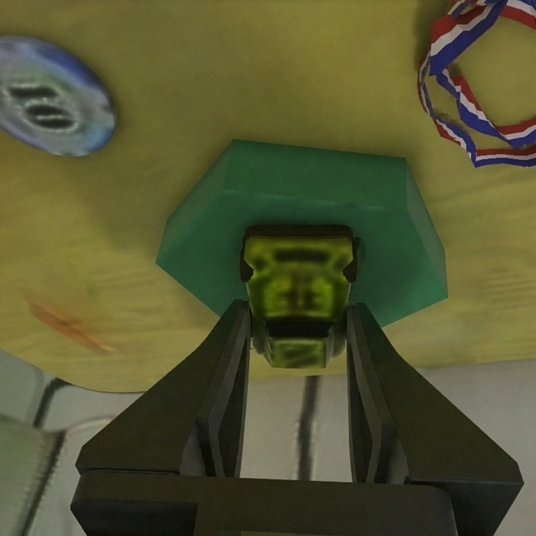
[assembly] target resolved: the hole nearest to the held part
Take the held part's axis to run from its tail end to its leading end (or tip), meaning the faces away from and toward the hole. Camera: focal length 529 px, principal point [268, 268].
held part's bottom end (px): [298, 283]
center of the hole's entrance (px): [300, 281]
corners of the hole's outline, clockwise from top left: [247, 223], [371, 238], [340, 325], [247, 314]
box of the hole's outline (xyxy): [247, 223, 371, 325]
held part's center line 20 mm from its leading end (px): [298, 334]
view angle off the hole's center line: 59°
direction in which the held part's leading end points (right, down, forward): [0.05, -0.77, 0.64]
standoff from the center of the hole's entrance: 4.5 mm
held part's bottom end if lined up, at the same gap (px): [299, 292]
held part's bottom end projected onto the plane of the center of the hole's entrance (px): [299, 272]
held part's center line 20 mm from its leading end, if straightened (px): [293, 338]
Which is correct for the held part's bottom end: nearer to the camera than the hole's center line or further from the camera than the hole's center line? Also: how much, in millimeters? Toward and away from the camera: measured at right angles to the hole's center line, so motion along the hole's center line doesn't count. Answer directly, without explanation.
nearer, 6.3 mm
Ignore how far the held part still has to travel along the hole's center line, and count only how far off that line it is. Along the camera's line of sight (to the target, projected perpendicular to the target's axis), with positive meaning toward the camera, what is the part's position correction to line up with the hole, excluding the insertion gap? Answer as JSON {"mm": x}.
{"mm": -6.3}
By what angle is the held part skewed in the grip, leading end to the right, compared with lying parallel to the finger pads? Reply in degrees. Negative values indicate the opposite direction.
0
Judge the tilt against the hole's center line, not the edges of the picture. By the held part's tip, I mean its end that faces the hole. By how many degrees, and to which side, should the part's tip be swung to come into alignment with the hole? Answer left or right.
4 degrees, right
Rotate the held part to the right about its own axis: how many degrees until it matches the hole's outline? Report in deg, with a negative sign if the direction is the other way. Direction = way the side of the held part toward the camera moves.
6
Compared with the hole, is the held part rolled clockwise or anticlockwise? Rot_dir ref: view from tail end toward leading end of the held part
anticlockwise
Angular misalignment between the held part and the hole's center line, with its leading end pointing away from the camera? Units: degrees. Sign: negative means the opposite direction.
8
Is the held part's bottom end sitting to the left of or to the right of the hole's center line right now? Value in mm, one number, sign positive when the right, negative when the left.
-0.5
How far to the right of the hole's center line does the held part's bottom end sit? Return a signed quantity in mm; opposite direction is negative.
-0.5
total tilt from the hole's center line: 9°
